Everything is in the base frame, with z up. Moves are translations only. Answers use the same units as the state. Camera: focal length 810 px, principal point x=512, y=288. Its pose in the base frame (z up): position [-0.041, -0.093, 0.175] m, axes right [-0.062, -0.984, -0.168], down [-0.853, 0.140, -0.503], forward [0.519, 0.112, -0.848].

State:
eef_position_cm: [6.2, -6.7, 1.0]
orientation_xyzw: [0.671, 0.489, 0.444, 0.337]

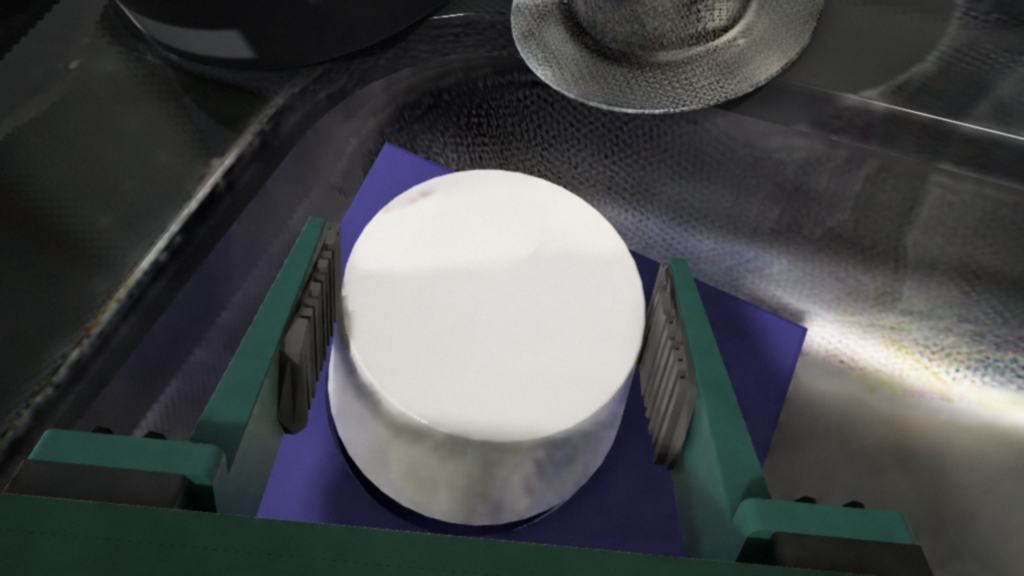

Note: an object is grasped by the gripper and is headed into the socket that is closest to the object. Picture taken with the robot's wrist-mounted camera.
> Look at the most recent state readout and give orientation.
[0.671, 0.489, 0.444, 0.337]

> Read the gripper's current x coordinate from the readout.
6.2

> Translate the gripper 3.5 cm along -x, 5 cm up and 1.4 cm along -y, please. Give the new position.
[2.7, -8.1, 6.0]
